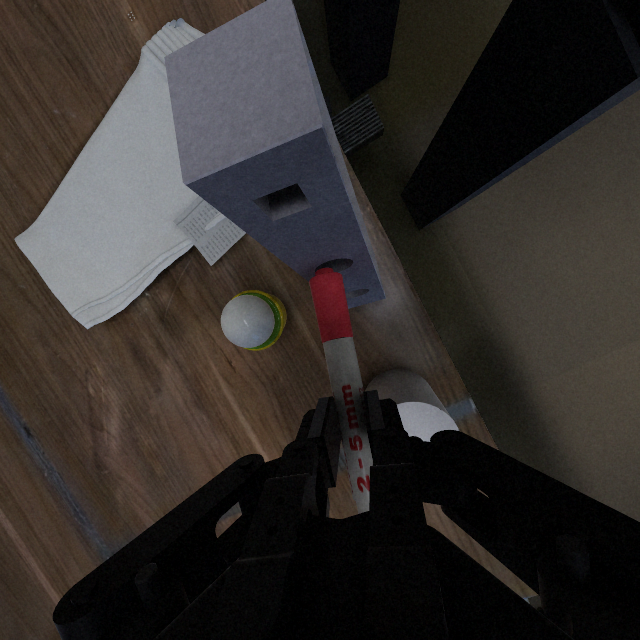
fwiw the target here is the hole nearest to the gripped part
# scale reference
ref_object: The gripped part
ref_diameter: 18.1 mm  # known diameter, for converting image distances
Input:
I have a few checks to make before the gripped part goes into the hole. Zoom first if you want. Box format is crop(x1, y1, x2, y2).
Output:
crop(230, 200, 410, 380)
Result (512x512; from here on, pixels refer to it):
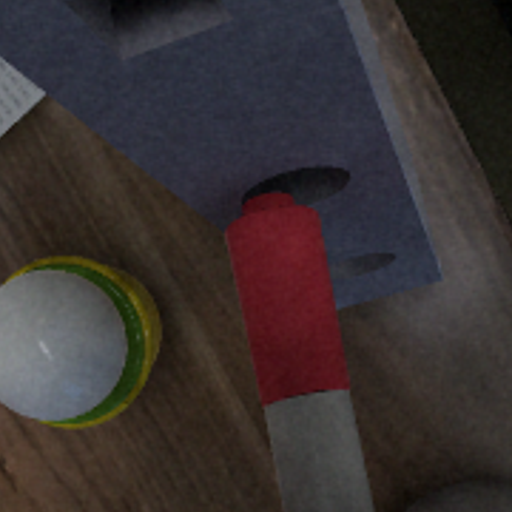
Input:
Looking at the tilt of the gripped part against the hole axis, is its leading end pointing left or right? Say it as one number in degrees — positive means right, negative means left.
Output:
2
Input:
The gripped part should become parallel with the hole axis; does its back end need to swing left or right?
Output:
right
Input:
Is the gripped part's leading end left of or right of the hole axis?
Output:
left
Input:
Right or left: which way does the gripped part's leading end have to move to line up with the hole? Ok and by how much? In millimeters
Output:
5.7 mm right
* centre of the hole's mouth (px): (296, 190)
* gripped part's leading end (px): (267, 200)
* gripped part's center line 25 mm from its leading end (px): (292, 328)
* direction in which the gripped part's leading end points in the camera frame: [-0.18, -0.96, 0.20]
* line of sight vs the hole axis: 70°
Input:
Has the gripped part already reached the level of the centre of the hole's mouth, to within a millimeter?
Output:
yes
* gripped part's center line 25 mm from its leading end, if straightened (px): (296, 327)
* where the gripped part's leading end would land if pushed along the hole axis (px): (266, 200)
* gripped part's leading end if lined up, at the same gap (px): (296, 191)
